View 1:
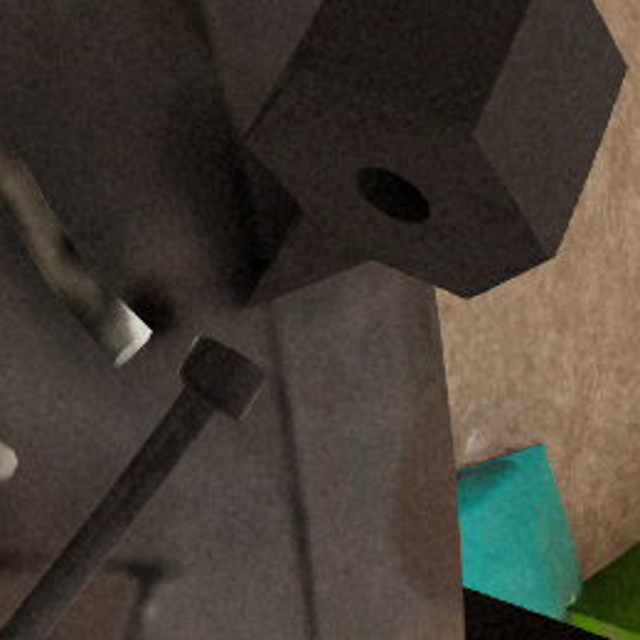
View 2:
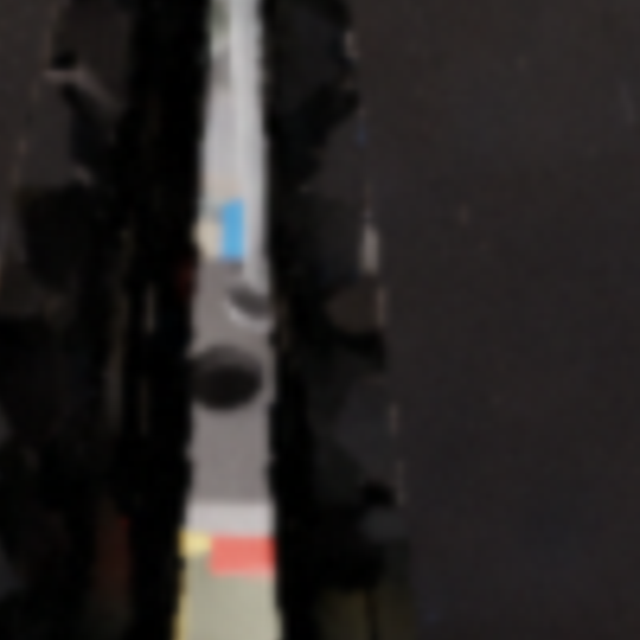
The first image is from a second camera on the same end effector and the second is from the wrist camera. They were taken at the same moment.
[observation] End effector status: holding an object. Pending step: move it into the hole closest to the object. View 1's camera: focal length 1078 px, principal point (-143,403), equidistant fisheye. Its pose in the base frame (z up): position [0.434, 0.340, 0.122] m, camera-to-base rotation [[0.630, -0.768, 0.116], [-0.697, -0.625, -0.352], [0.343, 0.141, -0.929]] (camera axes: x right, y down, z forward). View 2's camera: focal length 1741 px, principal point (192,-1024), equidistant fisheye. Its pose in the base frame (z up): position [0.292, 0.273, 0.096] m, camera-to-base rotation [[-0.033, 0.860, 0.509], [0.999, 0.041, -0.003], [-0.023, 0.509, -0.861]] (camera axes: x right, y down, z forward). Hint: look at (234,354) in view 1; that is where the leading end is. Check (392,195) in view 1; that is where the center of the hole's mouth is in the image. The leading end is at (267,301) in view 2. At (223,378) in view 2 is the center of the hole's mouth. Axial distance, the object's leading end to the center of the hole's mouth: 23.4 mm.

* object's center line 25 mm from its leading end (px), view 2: (260,199)

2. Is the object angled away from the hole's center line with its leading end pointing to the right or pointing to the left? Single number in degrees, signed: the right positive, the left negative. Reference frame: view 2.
0
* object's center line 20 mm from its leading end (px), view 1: (106,532)

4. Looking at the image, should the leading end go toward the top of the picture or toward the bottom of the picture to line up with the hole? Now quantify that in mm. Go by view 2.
3 mm down

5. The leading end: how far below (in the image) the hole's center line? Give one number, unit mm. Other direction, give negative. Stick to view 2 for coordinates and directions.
-3
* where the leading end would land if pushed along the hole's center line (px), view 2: (273,355)

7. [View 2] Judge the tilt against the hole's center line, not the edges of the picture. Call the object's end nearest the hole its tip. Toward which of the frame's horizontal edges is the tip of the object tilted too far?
Toward the bottom edge
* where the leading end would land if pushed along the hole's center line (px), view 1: (343,160)
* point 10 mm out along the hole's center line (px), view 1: (350,275)
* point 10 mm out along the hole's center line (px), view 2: (218,357)

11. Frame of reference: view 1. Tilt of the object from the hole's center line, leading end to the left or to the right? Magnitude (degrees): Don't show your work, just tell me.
4° right

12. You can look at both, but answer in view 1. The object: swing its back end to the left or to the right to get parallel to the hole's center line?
right
